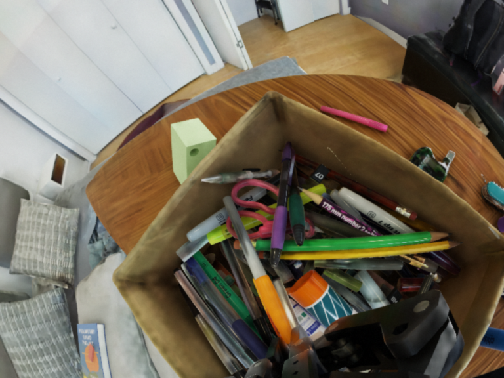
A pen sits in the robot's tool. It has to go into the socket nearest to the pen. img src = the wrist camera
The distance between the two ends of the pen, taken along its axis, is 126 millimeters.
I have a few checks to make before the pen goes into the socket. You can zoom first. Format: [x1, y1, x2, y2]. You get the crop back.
[160, 130, 260, 230]
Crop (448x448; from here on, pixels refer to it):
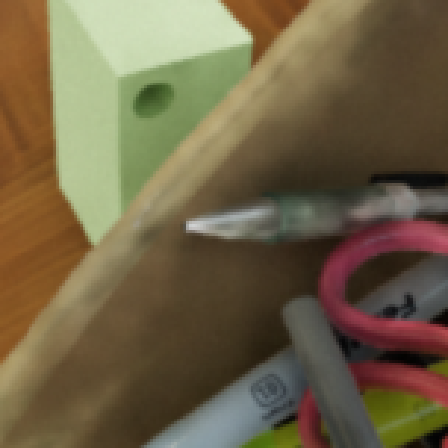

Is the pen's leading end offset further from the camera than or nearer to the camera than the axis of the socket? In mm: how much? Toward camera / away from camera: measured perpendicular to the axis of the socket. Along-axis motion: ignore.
3.1 mm further

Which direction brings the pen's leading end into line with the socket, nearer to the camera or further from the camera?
Nearer

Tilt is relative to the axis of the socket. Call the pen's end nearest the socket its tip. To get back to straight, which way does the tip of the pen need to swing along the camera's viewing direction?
Toward the camera

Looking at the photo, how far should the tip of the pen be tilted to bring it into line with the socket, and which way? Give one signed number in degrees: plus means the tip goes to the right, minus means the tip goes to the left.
-12°

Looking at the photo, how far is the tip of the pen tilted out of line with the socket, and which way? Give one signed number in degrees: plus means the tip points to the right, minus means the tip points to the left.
12°

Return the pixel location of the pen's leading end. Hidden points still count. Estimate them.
x=300, y=307

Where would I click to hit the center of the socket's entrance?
x=153, y=100

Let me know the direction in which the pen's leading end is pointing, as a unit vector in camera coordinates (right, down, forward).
[-0.37, -0.74, 0.56]

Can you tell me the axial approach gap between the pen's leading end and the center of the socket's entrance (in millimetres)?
65.7

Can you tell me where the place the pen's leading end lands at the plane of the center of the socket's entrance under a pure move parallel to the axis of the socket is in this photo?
x=156, y=110
